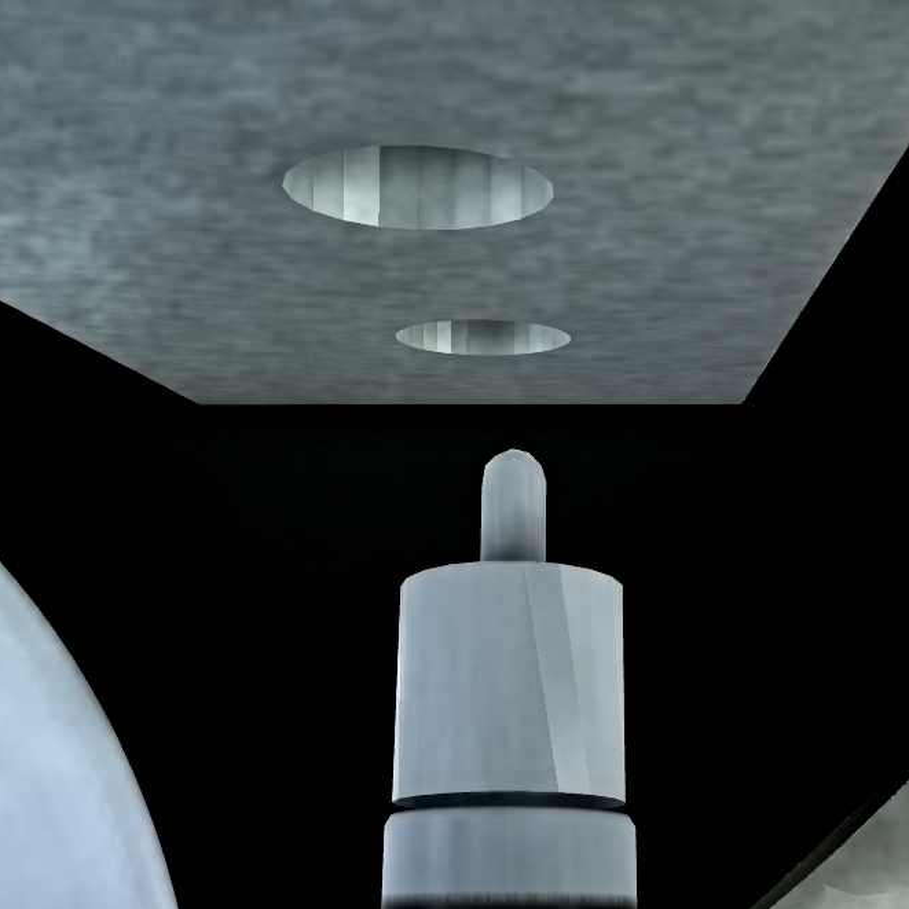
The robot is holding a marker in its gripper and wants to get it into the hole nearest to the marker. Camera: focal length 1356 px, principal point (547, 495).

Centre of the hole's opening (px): (419, 191)
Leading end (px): (514, 451)
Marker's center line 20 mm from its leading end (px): (510, 853)
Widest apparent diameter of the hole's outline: 270 px
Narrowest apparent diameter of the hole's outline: 84 px
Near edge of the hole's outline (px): (415, 145)
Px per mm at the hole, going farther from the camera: 5.3
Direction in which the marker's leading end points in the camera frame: [0.00, -0.95, 0.31]
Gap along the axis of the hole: 17 mm
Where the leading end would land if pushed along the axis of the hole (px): (516, 137)
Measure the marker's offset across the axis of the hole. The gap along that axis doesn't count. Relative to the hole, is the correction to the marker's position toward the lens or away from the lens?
Away from the lens
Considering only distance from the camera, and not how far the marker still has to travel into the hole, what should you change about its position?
Move it farther from the camera
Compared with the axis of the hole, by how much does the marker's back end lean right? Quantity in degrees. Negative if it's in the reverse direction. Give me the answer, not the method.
-1
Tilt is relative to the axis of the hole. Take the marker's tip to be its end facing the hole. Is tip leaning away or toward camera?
away
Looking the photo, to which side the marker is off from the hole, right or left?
Right
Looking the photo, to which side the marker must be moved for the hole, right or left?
Left
